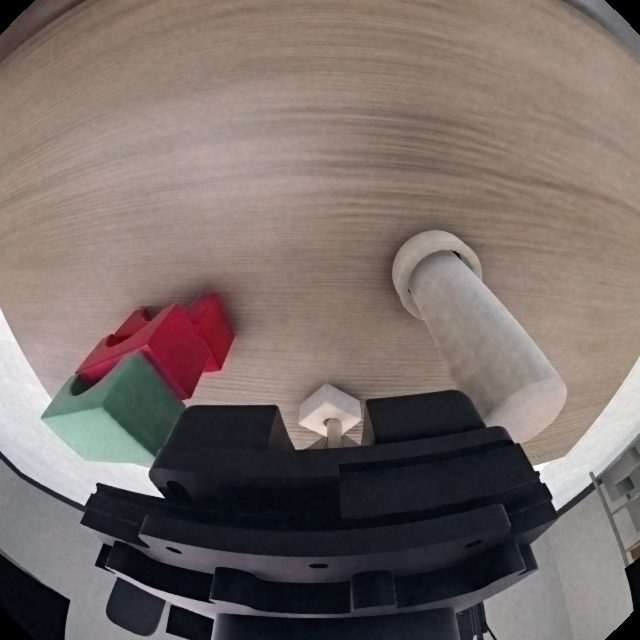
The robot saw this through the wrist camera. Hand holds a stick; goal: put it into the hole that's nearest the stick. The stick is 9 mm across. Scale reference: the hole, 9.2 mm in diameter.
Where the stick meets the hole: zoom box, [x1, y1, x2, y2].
[290, 390, 390, 490]
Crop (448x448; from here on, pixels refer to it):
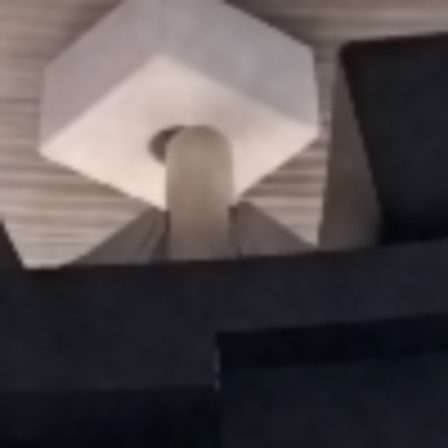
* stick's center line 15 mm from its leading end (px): (200, 203)
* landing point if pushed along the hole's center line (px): (198, 125)
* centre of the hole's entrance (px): (182, 148)
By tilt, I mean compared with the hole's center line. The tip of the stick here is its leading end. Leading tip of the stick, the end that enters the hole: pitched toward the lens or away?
Away
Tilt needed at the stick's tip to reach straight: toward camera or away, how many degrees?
Toward, 28°
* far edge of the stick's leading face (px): (199, 182)
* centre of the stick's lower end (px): (199, 153)
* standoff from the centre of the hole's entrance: 5 mm
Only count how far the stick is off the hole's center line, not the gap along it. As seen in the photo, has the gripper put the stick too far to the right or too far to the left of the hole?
It has put it too far to the right.
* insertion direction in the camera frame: [0.02, -0.55, 0.84]
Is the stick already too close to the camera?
Yes
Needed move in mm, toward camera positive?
-6 mm
